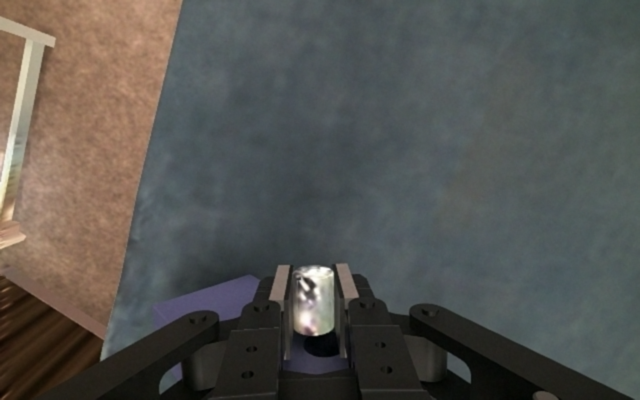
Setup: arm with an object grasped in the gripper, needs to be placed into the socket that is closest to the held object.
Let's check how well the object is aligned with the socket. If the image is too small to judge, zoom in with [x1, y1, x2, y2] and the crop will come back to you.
[250, 240, 380, 370]
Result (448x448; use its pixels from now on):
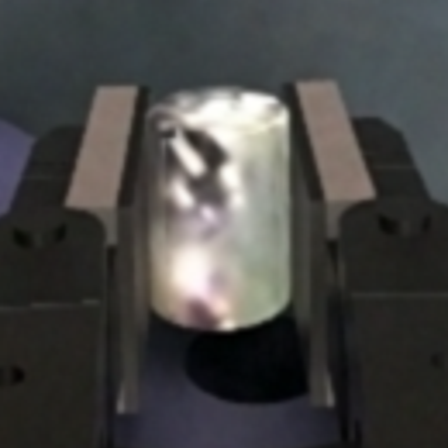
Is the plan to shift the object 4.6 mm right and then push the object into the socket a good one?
Not yet. Swing the object's tail end 4° to the near side, pivoting on its leading end. Then make that move, and push it straight in.
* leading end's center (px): (221, 295)
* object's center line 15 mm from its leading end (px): (219, 174)
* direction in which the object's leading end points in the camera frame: [0.01, 0.99, 0.13]
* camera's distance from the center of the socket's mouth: 16.0 cm
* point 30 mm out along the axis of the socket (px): (258, 123)
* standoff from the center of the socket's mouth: 8.3 mm
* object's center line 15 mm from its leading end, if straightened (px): (219, 178)
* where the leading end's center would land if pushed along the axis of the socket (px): (221, 357)
